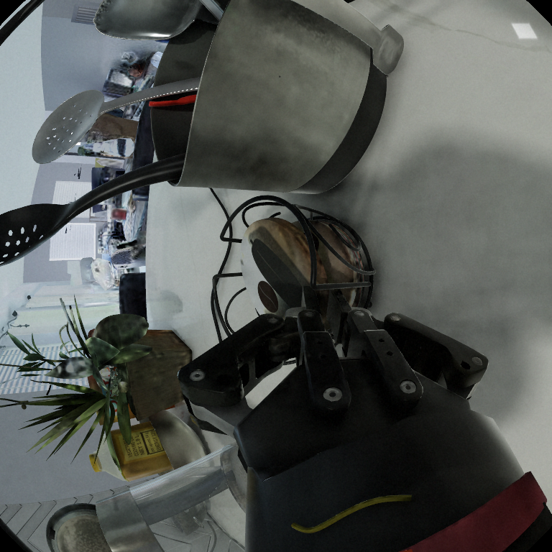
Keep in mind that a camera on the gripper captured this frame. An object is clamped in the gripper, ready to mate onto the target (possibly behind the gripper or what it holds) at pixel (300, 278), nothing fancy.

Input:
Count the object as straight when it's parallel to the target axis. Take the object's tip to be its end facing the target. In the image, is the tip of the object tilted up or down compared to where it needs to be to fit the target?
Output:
up
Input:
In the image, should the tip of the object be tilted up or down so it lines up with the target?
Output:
down
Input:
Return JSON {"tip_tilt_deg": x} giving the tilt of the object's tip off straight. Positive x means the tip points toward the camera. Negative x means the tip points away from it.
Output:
{"tip_tilt_deg": 10}
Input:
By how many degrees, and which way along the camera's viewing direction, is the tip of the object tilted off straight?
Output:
10° toward the camera
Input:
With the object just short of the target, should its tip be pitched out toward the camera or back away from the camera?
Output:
Back away from the camera
